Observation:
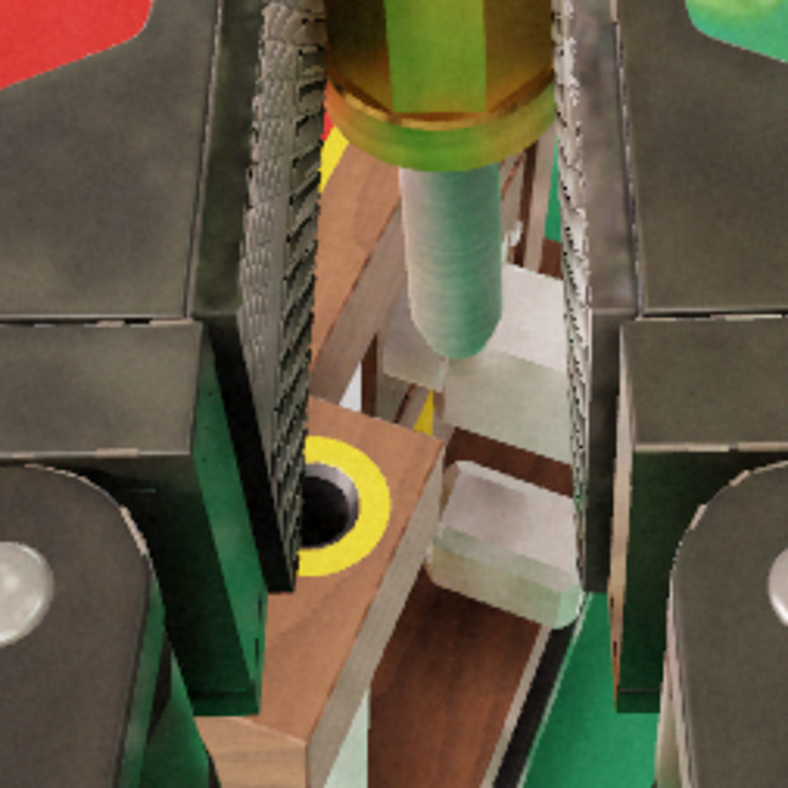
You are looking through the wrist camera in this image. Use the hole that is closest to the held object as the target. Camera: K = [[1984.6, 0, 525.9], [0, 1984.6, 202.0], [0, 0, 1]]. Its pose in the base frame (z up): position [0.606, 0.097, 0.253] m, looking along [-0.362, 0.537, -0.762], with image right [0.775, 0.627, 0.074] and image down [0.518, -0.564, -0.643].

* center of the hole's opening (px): (309, 504)
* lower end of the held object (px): (458, 335)
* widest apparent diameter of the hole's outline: 91 px
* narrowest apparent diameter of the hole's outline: 77 px
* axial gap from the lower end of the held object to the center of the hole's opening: 0.033 m
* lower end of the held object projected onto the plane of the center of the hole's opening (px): (438, 581)

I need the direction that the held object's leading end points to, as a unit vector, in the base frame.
[0.07, 0.05, -1.00]

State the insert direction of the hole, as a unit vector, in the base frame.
[0.00, 0.00, -1.00]

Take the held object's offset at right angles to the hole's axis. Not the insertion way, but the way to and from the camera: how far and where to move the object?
7 mm farther from the camera

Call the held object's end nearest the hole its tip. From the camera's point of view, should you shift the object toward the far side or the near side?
The far side

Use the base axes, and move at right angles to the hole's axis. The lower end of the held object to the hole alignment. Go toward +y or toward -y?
-y

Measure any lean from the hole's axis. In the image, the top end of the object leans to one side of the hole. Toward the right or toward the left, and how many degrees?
Toward the left, 4.6°

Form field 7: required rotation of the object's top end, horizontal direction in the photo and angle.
Right, 4.6°
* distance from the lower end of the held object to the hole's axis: 0.012 m
